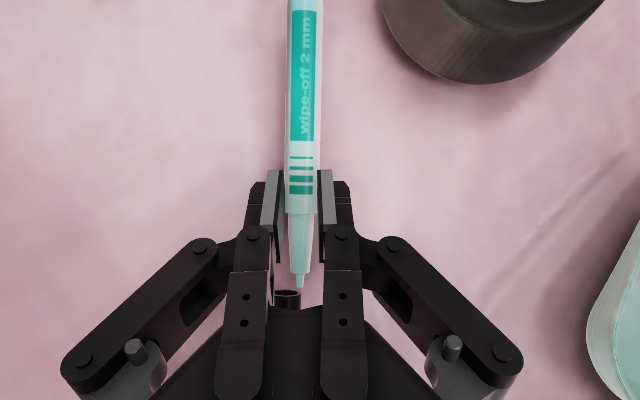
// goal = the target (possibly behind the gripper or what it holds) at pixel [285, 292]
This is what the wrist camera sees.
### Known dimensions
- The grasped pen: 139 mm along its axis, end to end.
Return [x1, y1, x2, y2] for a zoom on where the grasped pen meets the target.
[230, 220, 330, 320]
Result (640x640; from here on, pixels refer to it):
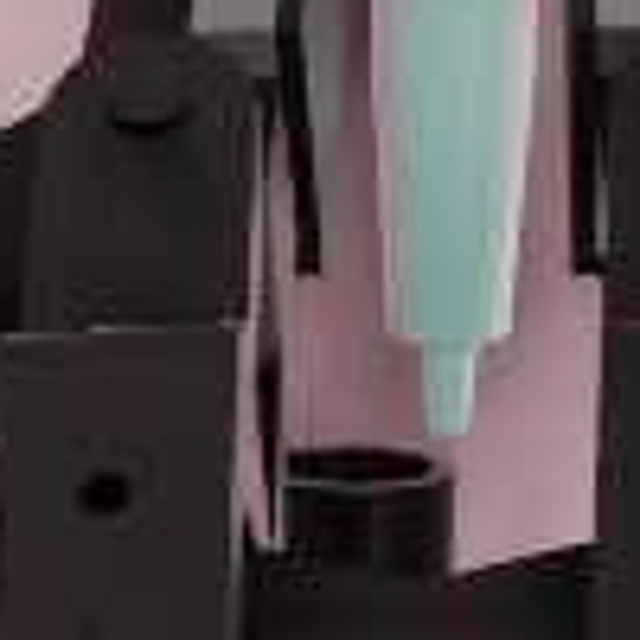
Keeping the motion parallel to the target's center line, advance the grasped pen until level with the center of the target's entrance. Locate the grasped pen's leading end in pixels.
[444, 482]
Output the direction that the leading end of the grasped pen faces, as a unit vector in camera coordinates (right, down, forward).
[-0.02, 0.99, 0.11]
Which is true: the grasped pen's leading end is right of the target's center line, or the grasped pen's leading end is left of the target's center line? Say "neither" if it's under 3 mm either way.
Right
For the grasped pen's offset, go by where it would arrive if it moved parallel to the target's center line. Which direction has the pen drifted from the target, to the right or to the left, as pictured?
It has drifted to the right.
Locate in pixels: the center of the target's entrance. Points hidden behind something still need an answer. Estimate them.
[353, 466]
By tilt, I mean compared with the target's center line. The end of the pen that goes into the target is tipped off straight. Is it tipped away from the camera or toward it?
away
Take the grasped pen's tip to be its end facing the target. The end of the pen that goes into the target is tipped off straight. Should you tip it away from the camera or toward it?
toward
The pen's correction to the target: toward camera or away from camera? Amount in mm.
Away from camera, 4.9 mm.
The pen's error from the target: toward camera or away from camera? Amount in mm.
Toward camera, 4.9 mm.
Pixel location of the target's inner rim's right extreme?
[433, 467]
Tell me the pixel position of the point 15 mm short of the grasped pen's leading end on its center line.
[450, 239]
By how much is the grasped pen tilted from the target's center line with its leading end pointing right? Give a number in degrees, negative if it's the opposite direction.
1
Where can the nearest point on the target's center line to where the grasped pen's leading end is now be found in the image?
[355, 419]
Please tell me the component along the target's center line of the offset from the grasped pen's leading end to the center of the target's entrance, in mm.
3.6
